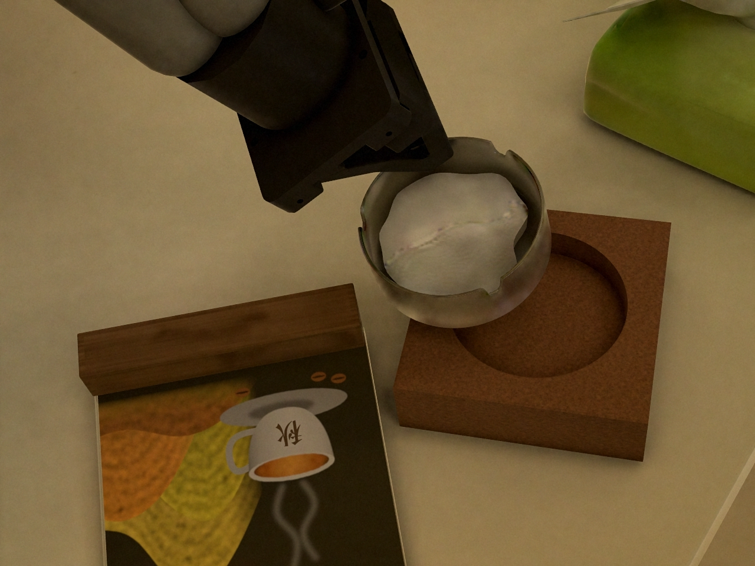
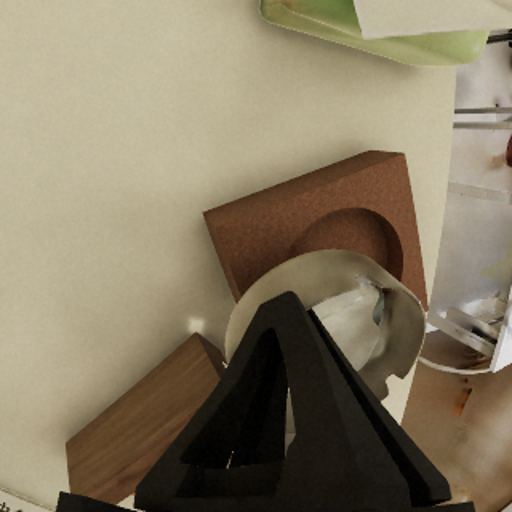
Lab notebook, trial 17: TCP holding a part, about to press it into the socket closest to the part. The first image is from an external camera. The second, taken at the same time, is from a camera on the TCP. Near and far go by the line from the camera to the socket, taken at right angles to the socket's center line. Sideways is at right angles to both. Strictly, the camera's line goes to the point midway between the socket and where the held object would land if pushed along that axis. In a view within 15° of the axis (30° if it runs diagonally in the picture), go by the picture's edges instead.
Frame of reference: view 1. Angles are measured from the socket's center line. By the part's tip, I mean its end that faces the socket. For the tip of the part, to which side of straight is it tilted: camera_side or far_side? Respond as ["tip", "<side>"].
["tip", "far_side"]
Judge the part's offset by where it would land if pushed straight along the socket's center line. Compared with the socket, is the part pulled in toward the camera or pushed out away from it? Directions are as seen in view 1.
Pushed out
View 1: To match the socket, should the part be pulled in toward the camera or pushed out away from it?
Pulled in
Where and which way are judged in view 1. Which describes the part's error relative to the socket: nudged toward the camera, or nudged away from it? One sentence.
It's nudged away from the camera.
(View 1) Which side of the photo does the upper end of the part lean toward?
The left.
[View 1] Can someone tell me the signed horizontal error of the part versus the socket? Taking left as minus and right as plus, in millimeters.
-33.2 mm
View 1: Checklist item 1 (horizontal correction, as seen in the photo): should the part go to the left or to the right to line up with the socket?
Right
